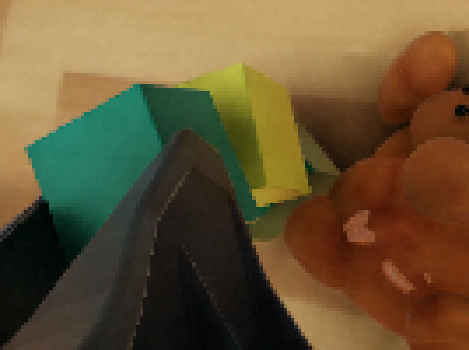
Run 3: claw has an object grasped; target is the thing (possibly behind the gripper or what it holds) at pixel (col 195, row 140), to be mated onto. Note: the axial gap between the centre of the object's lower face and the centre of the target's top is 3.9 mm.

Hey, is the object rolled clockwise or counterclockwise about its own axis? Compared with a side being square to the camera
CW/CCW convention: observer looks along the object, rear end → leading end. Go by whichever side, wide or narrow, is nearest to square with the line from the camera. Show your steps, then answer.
Across its leading end, its midline runs from (156, 117) to (206, 241)
Square to the camera, that would run from (172, 111) to (190, 245)
So it's rolled about 16° counterclockwise
Final answer: counterclockwise
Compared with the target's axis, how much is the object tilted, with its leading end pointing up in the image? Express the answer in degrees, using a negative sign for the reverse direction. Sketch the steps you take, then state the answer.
Leading end at (181, 178)
20 mm back along its center line: (132, 185)
If it were straight, that would be at (132, 170)
The difference has a component of 14.4 px down in the image
At about 5.18 px/mm, that's 14.4 / 5.18 = 2.8 mm
Its rear end leans asin(2.8 / 20) = 8° that way, so its leading end points up in the image
Final answer: 8
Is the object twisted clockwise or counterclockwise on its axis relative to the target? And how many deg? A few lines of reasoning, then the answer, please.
Across its leading end, its midline runs from (156, 117) to (206, 241)
Matched to the target, that would run from (165, 113) to (197, 244)
So it's rolled about 9° counterclockwise
Final answer: 9 deg counterclockwise
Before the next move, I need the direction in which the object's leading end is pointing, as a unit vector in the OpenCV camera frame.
[0.44, -0.03, 0.90]
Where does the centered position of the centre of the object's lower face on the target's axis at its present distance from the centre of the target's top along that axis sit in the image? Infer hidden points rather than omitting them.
(187, 137)
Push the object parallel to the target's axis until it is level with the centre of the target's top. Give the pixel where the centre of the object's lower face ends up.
(189, 180)
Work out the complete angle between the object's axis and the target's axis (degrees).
8
